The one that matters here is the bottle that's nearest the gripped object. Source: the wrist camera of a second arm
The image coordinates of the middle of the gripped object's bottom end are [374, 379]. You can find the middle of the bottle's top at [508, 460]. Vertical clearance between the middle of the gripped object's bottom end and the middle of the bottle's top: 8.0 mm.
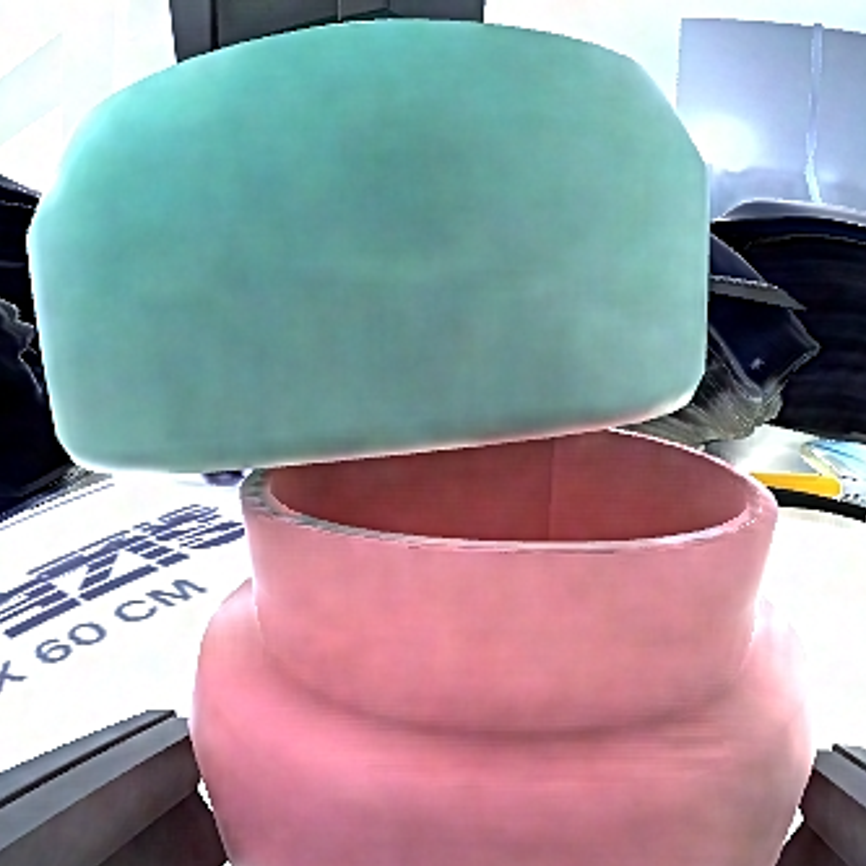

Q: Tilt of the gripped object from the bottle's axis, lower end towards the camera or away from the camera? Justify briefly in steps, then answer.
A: If it were straight, the gripped object would be seen about 83° from end-on
It's seen about 80° from end-on
Its rear end leans 83 - 80 = 3° towards the camera, so its lower end points away from the camera
Answer: Away
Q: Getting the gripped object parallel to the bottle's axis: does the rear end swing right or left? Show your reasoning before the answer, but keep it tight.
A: Lower end at [374, 379]
30 mm back along its center line: [359, 137]
If it were straight, that would be at [372, 138]
The difference has a component of 12.3 px left
At about 9.34 px/mm, that's 12.3 / 9.34 = 1.3 mm
Its rear end leans asin(1.3 / 30) = 2° that way, so its lower end points right
Answer: Right
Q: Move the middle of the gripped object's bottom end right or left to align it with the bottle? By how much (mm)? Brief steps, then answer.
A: Lower end at [374, 379], bottle at [508, 460]
Gap along the axis ≈ 8.0 mm
Pushed straight on, it lands at [376, 442]
Its miss has a component of 132.0 px left
Scale that way ≈ 8.85 px/mm
Offset = 132.0 / 8.85 = 14.9 mm
Answer: Right, 14.9 mm
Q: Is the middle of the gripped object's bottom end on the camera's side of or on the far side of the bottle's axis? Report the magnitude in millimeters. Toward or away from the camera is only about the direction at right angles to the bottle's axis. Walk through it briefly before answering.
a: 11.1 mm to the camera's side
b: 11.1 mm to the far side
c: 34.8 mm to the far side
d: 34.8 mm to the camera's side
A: Lower end at [374, 379], bottle at [508, 460]
Gap along the axis ≈ 8.0 mm
Pushed straight on, it lands at [376, 442]
Its miss has a component of 20.7 px away from the camera
Scale that way ≈ 1.87 px/mm
Offset = 20.7 / 1.87 = 11.1 mm
Answer: b
